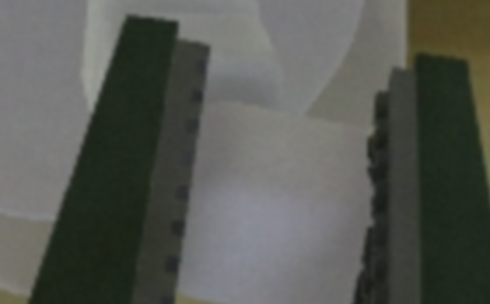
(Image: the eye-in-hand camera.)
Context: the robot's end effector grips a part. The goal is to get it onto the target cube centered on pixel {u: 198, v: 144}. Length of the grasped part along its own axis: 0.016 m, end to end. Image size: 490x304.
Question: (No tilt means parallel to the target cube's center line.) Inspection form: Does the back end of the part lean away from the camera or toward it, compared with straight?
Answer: The back end leans 5° toward the camera.
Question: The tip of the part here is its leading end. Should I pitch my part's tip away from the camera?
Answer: No.
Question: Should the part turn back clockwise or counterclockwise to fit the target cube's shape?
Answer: counterclockwise
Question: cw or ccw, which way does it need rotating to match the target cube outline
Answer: ccw
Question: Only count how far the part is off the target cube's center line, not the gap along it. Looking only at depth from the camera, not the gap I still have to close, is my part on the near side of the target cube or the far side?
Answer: It's on the far side.
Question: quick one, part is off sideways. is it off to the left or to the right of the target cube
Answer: to the right
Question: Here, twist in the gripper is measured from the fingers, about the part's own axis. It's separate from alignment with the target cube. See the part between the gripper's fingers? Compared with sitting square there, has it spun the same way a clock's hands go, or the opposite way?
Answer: It has spun the same way as a clock's hands, by 5°.
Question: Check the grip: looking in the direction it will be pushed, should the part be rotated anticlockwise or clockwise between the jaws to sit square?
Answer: It should be rotated anticlockwise between the jaws.
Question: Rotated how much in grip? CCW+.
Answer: -5°
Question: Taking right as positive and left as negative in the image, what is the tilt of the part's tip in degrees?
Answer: 14°
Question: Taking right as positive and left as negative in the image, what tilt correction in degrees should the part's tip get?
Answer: -14°
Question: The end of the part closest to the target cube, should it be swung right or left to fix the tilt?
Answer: It should be swung left.
